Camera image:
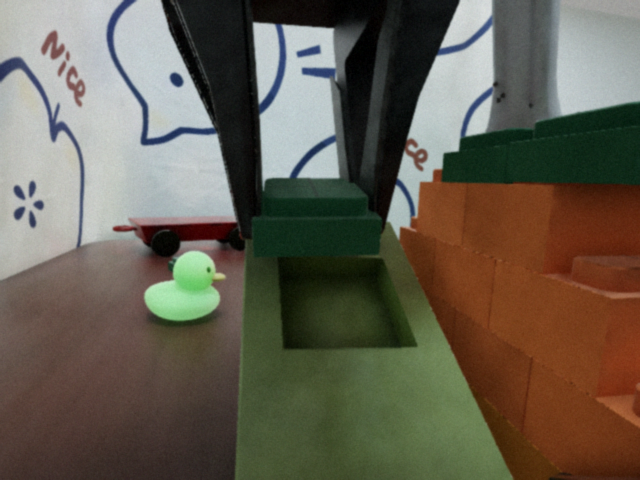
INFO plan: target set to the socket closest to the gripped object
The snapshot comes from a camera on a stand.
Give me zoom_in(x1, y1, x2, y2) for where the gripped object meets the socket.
zoom_in(110, 20, 480, 390)
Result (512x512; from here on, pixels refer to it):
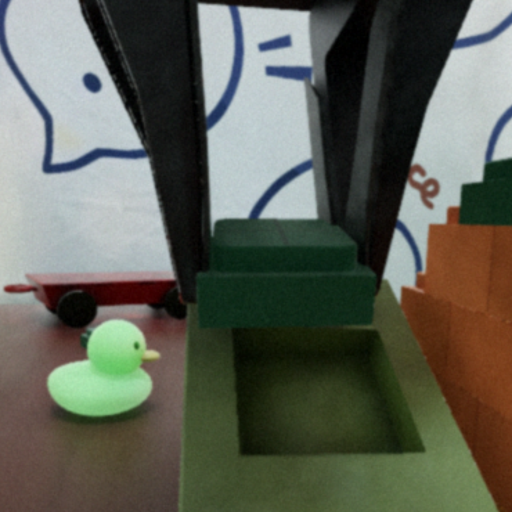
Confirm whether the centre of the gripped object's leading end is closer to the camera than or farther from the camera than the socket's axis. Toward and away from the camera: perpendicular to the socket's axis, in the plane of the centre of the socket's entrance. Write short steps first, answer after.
Leading end at (278, 297), socket at (319, 382)
Gap along the axis ≈ 11.7 mm
Pushed straight in, it lands at (271, 339)
Its miss has a component of 30.9 px farther from the camera
Scale that way ≈ 3.23 px/mm
Offset = 30.9 / 3.23 = 9.6 mm
So: farther
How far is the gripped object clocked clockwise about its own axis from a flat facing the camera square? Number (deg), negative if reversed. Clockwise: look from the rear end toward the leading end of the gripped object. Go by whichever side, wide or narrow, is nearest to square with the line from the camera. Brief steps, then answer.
Across its leading end, its midline runs from (202, 298) to (353, 296)
Square to the camera, that would run from (202, 296) to (354, 299)
So it's rolled about 6° counterclockwise
So: -6
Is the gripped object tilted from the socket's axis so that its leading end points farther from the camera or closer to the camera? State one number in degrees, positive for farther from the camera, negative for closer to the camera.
-16
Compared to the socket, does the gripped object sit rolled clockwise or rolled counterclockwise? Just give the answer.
clockwise
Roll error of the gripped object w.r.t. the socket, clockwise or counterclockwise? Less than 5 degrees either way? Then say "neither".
neither
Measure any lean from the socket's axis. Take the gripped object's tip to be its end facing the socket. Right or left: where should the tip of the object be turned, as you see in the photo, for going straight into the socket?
left
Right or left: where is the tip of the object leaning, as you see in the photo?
right
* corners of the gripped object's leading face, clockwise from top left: (204, 276), (337, 275), (373, 325), (198, 328)
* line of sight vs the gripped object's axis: 71 degrees
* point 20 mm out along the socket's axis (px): (340, 306)
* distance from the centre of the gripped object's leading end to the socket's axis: 15.3 mm
